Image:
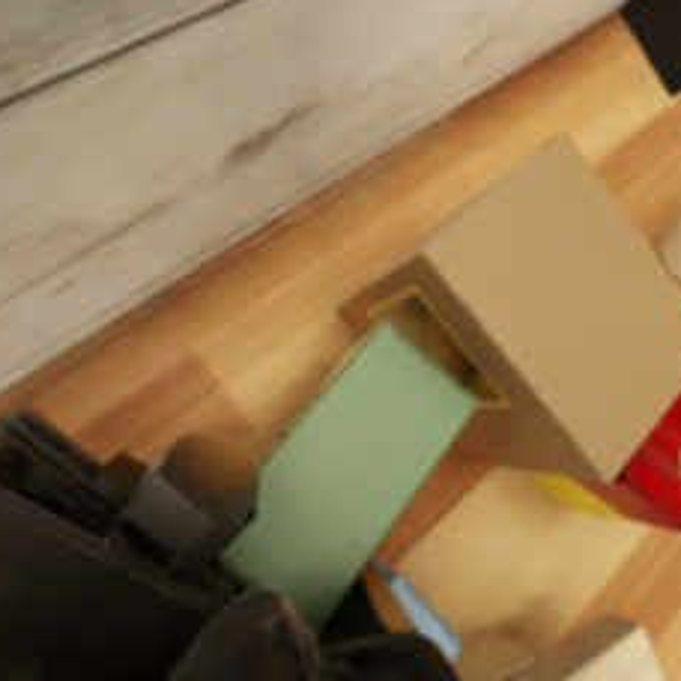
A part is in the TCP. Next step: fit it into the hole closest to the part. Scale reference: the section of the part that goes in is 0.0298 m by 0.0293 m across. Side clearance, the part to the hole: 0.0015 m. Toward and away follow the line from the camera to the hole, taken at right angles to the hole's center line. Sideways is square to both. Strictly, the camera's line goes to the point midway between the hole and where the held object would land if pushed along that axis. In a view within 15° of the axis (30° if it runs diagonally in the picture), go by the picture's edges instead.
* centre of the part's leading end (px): (416, 368)
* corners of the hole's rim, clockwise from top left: (373, 315), (416, 292), (503, 400), (446, 403)
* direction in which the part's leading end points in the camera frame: [0.59, -0.71, 0.38]
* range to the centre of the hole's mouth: 15.4 cm
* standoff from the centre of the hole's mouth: 6.8 mm
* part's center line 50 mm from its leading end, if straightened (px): (259, 518)
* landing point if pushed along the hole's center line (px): (434, 350)

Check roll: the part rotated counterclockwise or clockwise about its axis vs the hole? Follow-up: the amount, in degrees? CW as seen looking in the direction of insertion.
counterclockwise, 5.9 degrees

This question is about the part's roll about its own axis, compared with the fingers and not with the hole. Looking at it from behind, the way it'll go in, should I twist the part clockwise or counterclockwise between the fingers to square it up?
clockwise

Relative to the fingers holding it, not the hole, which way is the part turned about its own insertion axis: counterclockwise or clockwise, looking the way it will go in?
Counterclockwise

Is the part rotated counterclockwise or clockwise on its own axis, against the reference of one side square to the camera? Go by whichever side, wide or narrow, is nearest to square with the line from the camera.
clockwise

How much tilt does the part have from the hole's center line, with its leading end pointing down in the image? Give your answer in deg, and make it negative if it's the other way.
-7.3

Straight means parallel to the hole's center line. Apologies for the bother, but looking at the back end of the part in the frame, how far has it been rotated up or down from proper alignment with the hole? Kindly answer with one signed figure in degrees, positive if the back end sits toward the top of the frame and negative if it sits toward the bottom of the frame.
-7.3°
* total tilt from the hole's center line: 7.3 degrees
